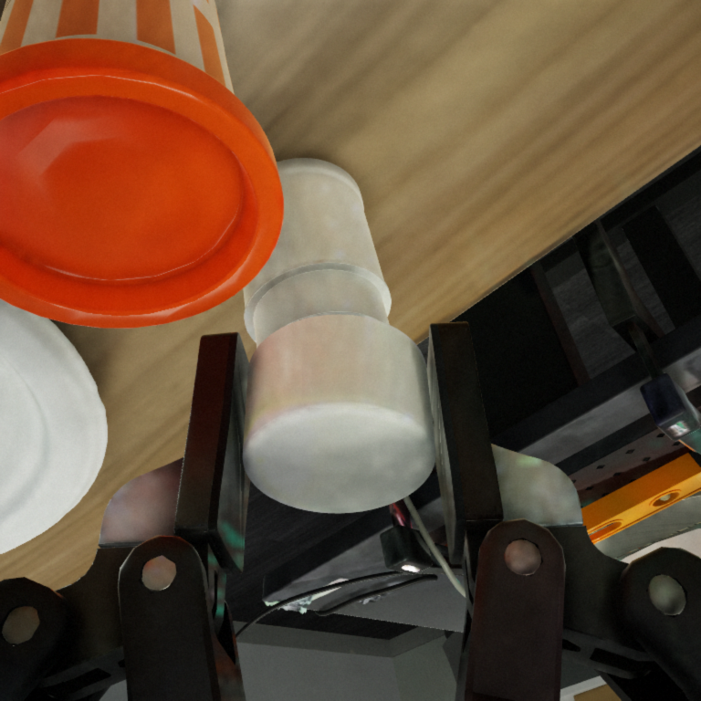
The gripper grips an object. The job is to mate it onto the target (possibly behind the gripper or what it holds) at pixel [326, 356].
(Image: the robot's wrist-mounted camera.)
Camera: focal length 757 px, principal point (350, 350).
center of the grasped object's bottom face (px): (337, 376)
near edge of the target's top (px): (318, 313)
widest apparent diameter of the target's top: 137 px
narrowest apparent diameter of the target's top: 81 px
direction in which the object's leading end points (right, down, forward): [-0.03, -0.74, 0.67]
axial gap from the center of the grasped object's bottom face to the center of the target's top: 17.8 mm
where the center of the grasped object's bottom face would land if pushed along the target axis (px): (323, 303)
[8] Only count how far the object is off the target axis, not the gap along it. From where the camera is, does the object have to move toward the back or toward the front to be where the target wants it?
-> back
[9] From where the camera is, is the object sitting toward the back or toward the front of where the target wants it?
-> front
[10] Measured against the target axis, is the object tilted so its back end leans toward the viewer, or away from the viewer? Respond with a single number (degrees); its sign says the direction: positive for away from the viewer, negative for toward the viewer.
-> -6
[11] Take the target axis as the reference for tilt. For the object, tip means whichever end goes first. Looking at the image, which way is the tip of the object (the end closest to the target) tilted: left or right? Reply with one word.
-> right
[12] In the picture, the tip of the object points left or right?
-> right
